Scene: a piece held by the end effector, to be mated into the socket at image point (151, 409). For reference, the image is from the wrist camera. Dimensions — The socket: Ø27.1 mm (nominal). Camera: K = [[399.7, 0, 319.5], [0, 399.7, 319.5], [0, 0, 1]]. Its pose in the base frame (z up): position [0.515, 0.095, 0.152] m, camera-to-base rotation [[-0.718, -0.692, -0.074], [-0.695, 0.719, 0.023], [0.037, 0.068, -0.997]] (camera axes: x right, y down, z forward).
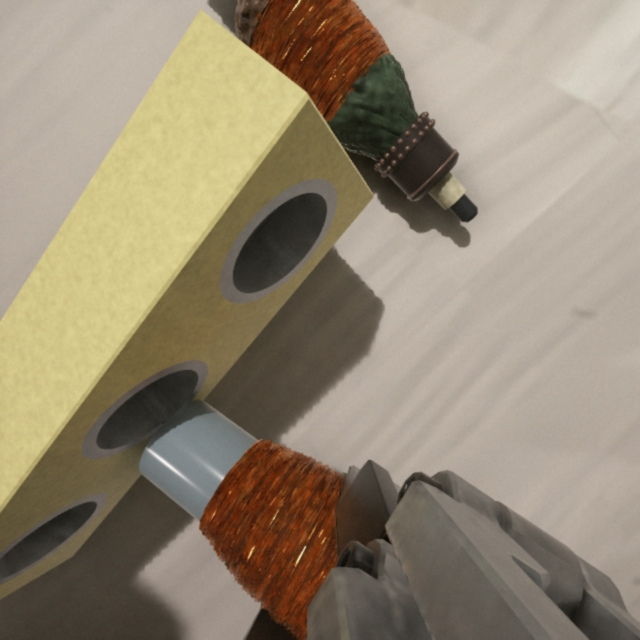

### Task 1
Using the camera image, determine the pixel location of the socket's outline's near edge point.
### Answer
(137, 391)

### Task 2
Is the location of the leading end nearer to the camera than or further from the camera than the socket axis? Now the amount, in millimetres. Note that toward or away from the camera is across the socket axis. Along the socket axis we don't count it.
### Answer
19.1 mm further

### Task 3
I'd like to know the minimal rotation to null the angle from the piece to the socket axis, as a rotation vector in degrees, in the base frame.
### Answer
[-4, 0, -12]

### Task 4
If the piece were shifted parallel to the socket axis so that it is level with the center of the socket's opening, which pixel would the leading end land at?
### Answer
(167, 426)

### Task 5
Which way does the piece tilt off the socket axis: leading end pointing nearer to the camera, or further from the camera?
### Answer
further

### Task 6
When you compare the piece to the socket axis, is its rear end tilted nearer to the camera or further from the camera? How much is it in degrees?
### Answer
6 degrees nearer

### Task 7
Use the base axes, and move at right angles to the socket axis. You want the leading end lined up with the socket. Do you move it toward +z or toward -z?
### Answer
+z

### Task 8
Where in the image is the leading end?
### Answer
(174, 436)

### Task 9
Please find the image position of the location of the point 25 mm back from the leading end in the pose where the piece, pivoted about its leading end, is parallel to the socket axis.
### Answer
(230, 506)

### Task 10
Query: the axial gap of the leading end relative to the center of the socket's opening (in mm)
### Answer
3.7

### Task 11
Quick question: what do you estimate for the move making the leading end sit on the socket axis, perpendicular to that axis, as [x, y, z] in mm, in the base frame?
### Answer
[5.5, -8.5, 16.2]

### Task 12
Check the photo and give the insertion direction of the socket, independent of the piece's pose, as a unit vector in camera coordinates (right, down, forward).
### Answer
[-0.69, -0.68, 0.25]

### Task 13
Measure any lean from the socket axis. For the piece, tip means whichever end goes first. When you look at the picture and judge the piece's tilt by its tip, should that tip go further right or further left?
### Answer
The tip should go further right.

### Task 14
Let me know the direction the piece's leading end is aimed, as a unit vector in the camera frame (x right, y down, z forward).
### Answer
[-0.83, -0.50, 0.24]

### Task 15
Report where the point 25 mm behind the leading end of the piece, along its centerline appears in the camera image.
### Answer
(243, 489)
